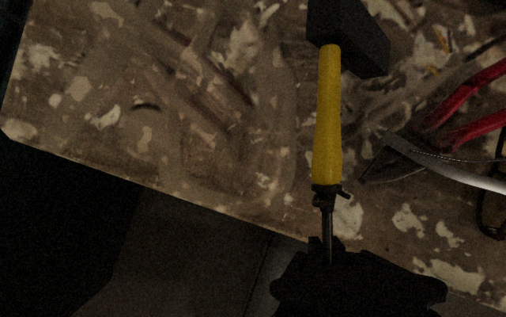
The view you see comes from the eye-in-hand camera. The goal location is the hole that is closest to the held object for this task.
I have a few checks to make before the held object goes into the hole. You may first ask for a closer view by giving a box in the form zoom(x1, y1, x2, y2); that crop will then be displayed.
zoom(270, 10, 390, 130)
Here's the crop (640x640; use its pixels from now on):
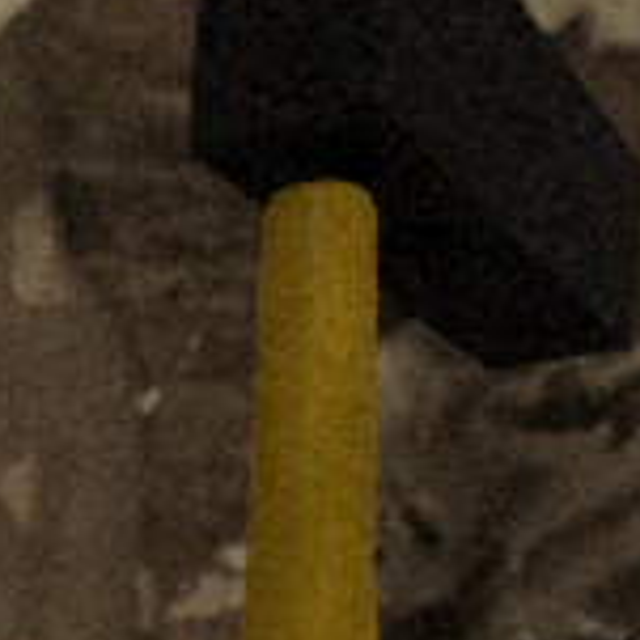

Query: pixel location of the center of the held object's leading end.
(321, 198)

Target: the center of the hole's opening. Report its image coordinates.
(323, 166)

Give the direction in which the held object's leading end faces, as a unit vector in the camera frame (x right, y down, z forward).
[0.00, -1.00, -0.07]

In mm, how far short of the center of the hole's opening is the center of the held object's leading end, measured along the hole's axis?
4.1 mm

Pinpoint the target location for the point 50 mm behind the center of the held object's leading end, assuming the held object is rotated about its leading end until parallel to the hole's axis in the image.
(291, 586)

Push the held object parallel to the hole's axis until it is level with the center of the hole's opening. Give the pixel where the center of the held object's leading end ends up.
(323, 166)

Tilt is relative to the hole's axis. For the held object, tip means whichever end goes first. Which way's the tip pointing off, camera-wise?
Toward the camera.

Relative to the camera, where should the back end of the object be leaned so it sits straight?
Toward the camera

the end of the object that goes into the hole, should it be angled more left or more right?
right

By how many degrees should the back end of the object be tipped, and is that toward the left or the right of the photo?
3°, toward the left.

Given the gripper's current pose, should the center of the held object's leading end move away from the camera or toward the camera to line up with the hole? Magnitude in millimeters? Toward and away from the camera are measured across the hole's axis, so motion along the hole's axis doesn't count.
toward, 0.1 mm
